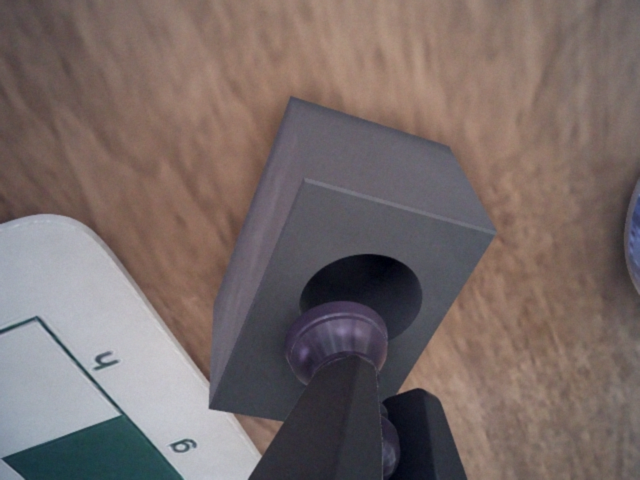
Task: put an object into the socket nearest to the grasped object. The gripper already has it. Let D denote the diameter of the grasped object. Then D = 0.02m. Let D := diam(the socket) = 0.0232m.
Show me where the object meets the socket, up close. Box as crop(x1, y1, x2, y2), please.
crop(190, 150, 520, 480)
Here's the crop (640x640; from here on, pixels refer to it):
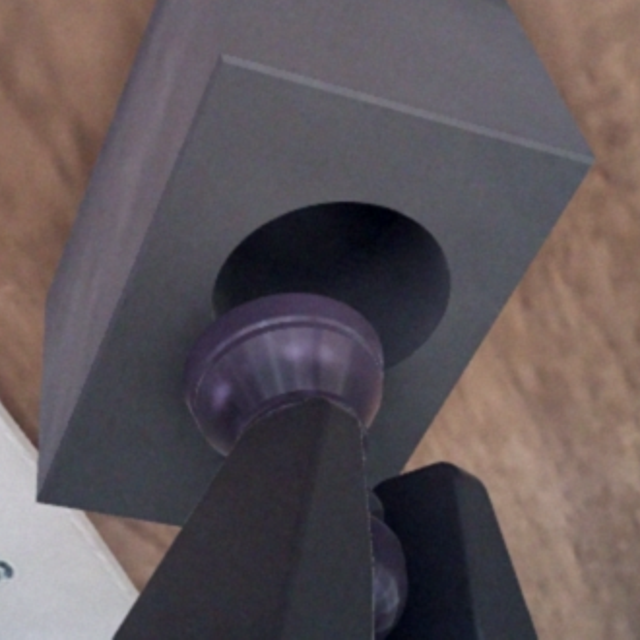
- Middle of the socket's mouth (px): [331, 298]
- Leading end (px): [282, 371]
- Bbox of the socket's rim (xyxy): [211, 201, 450, 386]
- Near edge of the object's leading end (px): [265, 294]
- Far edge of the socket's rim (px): [346, 383]
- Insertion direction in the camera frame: [-0.10, -0.57, 0.81]
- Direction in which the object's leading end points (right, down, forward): [-0.14, -0.54, 0.83]
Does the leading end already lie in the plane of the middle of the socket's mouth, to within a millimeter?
Yes
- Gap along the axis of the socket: 0.8 mm
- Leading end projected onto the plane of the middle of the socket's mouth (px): [281, 365]
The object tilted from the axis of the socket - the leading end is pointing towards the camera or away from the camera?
Away
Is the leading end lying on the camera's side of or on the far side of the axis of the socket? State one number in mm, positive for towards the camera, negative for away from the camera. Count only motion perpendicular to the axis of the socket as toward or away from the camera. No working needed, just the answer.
-7.4
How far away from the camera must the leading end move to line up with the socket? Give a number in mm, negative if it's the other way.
-7.4
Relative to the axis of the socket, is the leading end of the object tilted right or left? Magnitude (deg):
Left, 3 deg
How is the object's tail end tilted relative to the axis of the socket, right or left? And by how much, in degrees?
Right, 3 deg
